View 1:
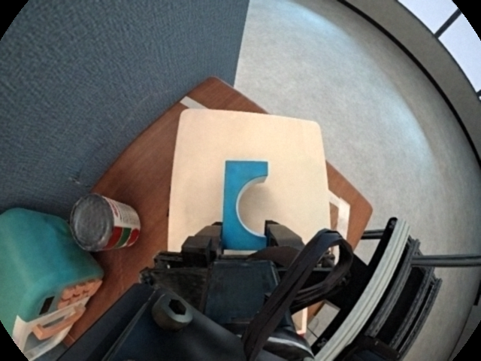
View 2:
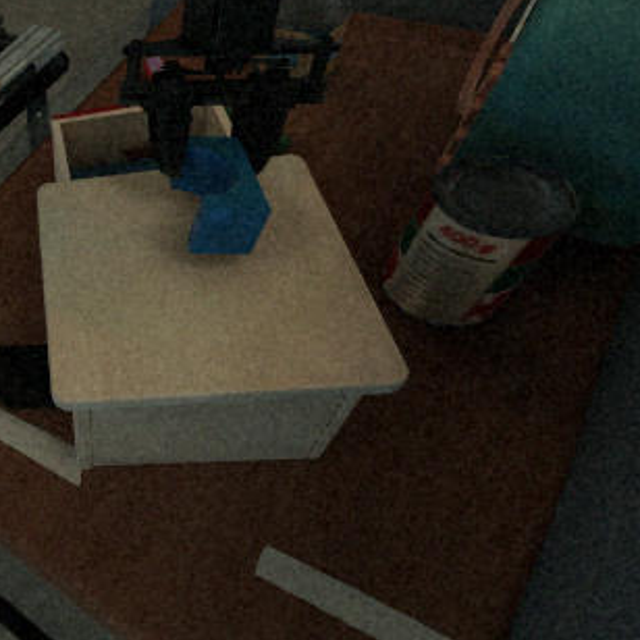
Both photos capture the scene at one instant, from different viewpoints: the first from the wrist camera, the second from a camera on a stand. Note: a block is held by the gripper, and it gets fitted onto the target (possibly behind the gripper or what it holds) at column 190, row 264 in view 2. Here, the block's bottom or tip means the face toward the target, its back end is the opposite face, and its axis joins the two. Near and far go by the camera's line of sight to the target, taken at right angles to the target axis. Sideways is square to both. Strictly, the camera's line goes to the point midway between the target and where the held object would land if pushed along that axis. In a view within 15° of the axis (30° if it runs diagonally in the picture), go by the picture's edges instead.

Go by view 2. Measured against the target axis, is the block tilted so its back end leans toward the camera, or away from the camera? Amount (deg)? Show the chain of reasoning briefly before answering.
If it were straight, the block would be seen about 45° from end-on
It's seen about 53° from end-on
Its back end leans 53 - 45 = 8° away from the camera, so its bottom points toward the camera
So: Away, 8°

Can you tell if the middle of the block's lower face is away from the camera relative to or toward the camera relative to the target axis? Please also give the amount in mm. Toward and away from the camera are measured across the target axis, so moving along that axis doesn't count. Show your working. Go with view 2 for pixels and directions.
View 2: bottom at [206, 215], target at [190, 264]
View 1: bottom at [245, 207], target at [256, 183]
Let g be the gap along the axis, d the offset away from view 2's camera, and s the offset to the right in view 2
s ≈ 3.3 mm
In view 2 it looks 26.4 mm out along the axis: 0.66 g + 0.76 d - 0.01 s = 26.4
In view 1 it looks -19.3 mm out along the axis: 0.32 g - 0.88 d - 0.35 s = -19.3
Solving: g = 11.5 mm, d = 24.8 mm
So: Away, 24.8 mm

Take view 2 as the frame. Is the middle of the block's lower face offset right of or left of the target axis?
Right

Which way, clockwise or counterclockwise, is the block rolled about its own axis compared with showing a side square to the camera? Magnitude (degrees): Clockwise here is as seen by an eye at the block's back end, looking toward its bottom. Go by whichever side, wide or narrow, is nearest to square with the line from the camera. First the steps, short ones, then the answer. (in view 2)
Across its bottom, its midline runs from [178, 214] to [235, 215]
Square to the camera, that would run from [178, 207] to [235, 223]
So it's rolled about 25° counterclockwise
So: Counterclockwise, 25°

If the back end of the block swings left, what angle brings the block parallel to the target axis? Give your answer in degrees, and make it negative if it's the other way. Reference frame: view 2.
8

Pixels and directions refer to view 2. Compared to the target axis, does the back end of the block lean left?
No

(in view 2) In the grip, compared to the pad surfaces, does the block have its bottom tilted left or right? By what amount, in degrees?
0°

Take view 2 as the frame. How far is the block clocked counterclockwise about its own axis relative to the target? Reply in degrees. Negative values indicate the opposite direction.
-1

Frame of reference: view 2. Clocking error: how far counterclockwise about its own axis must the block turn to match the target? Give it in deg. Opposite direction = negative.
1
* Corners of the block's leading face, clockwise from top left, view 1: [229, 170], [264, 170], [262, 244], [226, 243]
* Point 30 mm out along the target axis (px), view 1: [264, 174]
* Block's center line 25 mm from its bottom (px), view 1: [245, 205]
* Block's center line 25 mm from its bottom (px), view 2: [221, 175]
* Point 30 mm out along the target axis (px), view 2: [198, 223]
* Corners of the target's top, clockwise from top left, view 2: [36, 183], [303, 150], [415, 382], [52, 403]
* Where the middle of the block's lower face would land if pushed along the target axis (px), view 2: [203, 230]
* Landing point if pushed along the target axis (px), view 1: [243, 208]
